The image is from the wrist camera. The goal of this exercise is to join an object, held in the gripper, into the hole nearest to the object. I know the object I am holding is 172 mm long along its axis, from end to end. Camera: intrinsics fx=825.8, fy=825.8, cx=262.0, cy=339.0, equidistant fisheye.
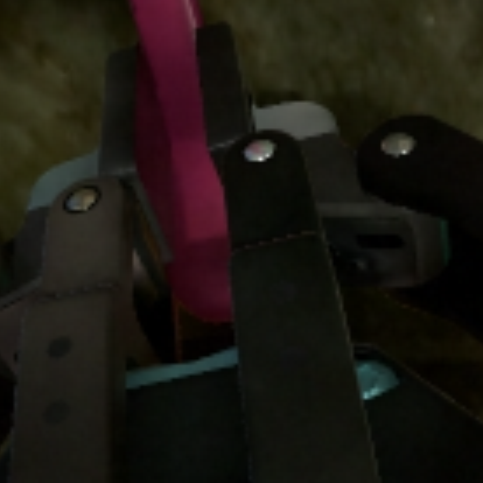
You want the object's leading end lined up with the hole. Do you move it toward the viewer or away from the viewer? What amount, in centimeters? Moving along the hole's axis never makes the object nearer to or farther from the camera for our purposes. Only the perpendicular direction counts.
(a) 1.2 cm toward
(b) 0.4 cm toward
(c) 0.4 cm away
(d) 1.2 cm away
b
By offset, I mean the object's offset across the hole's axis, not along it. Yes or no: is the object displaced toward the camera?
No
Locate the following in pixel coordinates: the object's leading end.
(231, 320)
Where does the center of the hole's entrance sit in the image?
(194, 353)
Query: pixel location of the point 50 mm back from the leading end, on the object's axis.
(183, 123)
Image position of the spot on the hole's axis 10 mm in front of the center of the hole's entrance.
(185, 319)
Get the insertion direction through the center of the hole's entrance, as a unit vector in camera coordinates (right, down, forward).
[0.15, 0.75, 0.64]
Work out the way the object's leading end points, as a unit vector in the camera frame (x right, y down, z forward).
[0.16, 0.74, 0.65]
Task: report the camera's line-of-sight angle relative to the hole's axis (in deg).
50°
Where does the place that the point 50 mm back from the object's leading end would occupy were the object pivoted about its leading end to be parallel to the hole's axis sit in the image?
(186, 121)
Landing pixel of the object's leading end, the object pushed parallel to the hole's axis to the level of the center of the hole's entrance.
(233, 332)
